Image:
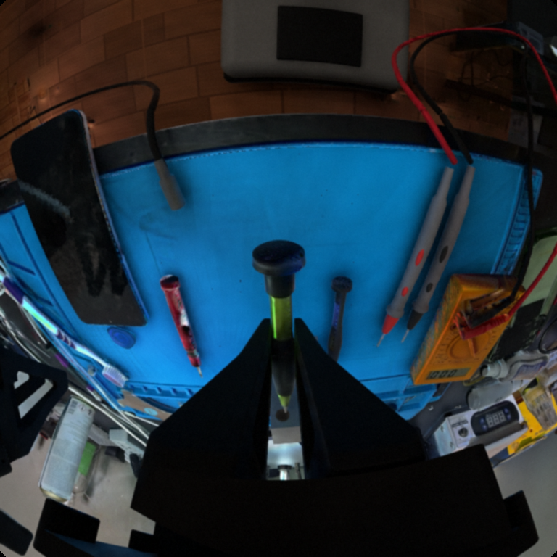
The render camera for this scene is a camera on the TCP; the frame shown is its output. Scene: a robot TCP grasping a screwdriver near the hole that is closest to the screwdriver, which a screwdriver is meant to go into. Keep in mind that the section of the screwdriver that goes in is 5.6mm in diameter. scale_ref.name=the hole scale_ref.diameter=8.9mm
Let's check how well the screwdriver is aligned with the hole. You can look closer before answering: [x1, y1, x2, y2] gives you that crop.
[240, 360, 340, 460]
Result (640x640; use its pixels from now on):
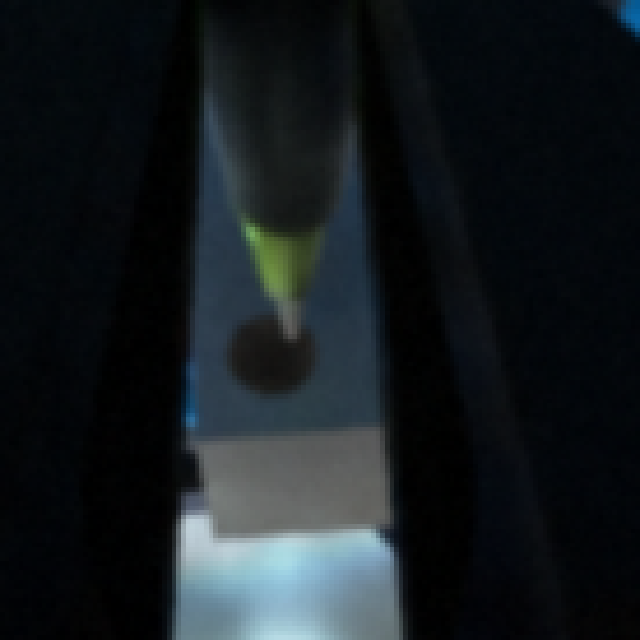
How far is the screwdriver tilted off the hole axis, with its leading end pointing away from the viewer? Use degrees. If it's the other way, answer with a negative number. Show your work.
Leading end at (292, 335)
50 mm back along its center line: (277, 32)
If it were straight, that would be at (275, 40)
The difference has a component of 8.5 px away from the viewer
At about 10.96 px/mm, that's 8.5 / 10.96 = 0.8 mm
Its rear end leans asin(0.8 / 50) = 1° that way, so its leading end points toward the viewer
=> -1
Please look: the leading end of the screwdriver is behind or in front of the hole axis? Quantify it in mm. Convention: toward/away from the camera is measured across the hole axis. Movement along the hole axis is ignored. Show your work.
Leading end at (292, 335), hole at (272, 354)
Gap along the axis ≈ 3.2 mm
Pushed straight in, it lands at (293, 348)
Its miss has a component of 3.9 px away from the viewer
Scale that way ≈ 8.98 px/mm
Offset = 3.9 / 8.98 = 0.4 mm
=> behind, 0.4 mm
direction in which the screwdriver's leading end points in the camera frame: [0.04, 0.82, 0.57]
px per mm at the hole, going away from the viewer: 9.0
